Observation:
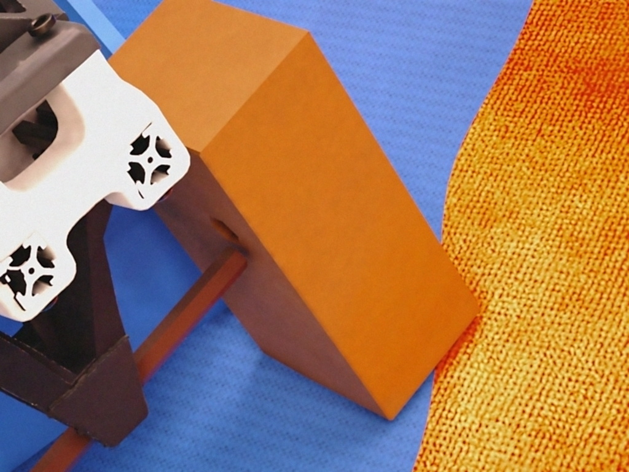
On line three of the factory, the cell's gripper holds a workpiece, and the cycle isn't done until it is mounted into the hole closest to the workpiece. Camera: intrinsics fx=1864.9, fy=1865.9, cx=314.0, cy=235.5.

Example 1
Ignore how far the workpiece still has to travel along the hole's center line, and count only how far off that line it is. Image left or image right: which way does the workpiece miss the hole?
Image right
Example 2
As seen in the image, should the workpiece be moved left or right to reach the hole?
Left
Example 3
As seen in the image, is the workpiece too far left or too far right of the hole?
Too far right
